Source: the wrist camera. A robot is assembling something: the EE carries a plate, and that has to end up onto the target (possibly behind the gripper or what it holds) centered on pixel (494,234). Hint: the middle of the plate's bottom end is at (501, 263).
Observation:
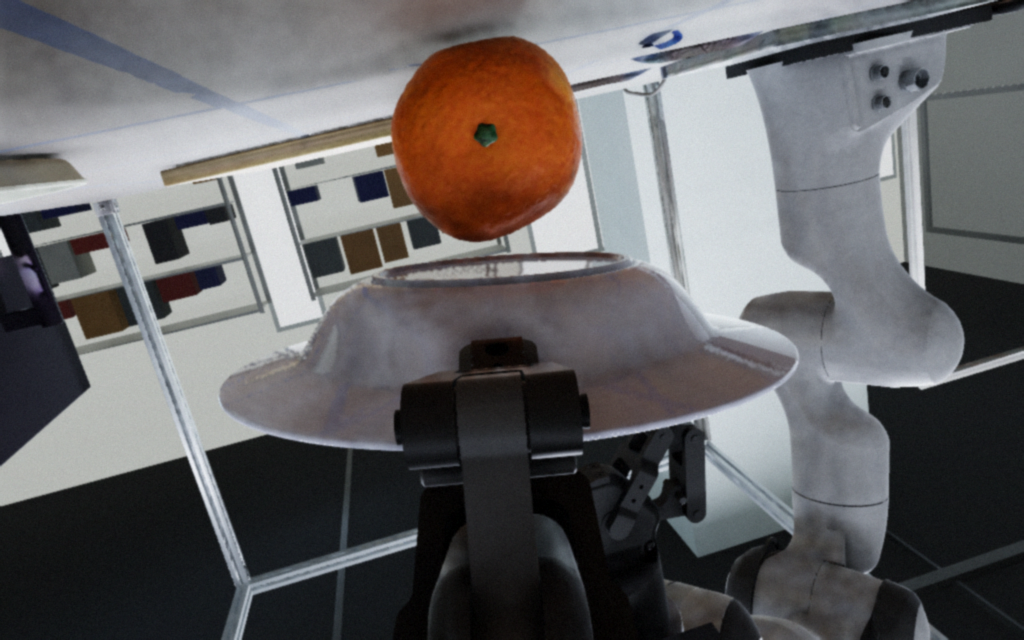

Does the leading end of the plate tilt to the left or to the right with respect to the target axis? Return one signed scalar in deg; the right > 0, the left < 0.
8
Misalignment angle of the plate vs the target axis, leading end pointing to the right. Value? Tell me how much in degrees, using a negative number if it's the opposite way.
8
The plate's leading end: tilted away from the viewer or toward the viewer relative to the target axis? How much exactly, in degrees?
Away, 5 degrees
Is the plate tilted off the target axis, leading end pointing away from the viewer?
Yes
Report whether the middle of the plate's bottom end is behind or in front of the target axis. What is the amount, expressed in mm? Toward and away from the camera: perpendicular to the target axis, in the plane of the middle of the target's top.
Can't tell exactly from this view: probably between 15.0 mm in front and 2.0 mm in front. I'd look again from closer, or from another side.
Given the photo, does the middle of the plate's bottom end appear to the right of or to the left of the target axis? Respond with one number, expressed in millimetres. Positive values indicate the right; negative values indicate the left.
0.2
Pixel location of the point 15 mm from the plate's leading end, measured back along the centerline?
(504, 300)
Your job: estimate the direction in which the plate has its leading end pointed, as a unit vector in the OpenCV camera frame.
[-0.07, -0.98, -0.17]
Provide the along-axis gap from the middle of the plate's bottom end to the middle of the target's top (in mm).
11.6 mm
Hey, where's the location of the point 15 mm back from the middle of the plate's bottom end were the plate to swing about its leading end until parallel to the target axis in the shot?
(509, 299)
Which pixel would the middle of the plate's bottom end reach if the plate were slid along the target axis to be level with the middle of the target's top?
(495, 235)
